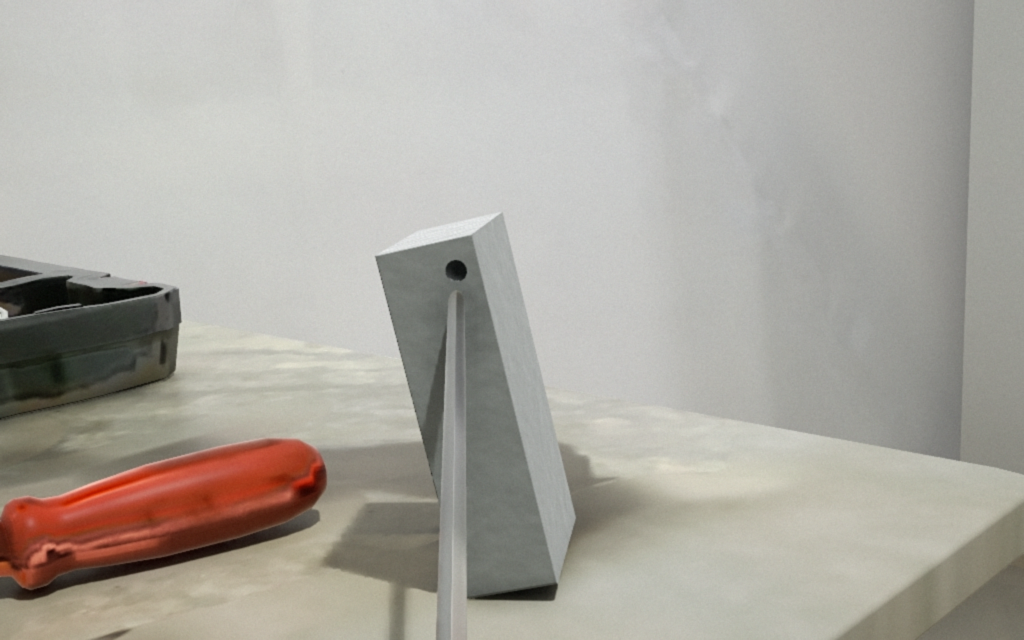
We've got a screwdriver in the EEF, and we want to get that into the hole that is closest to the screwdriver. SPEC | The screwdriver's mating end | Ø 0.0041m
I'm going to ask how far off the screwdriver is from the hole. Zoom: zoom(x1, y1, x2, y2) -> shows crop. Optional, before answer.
zoom(390, 230, 490, 330)
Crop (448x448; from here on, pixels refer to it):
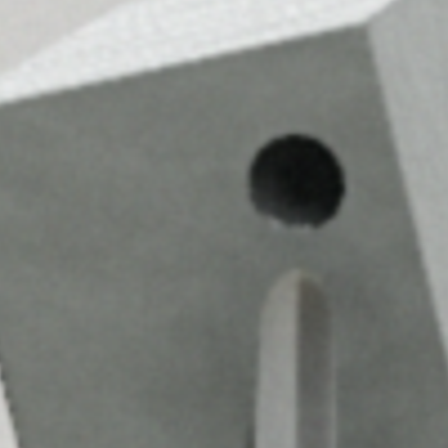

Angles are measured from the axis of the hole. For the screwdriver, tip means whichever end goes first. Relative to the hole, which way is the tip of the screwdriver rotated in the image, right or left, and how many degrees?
Left, 10.5 degrees

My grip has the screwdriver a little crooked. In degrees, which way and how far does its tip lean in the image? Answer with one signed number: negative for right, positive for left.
10.5°
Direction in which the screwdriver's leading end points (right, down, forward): [-0.04, -0.33, 0.94]
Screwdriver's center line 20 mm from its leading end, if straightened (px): (223, 350)

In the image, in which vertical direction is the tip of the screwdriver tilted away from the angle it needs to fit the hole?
Up

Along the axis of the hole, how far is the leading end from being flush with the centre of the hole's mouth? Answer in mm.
Unclear from nearly end-on: roughly 0 to 19 mm. A side view would settle it.

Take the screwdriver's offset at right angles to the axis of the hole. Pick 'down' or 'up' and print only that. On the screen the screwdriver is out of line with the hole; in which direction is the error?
down

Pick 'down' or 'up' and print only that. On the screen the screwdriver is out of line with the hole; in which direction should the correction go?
up
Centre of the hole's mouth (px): (296, 183)
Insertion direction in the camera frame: [0.15, -0.20, 0.97]
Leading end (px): (298, 280)
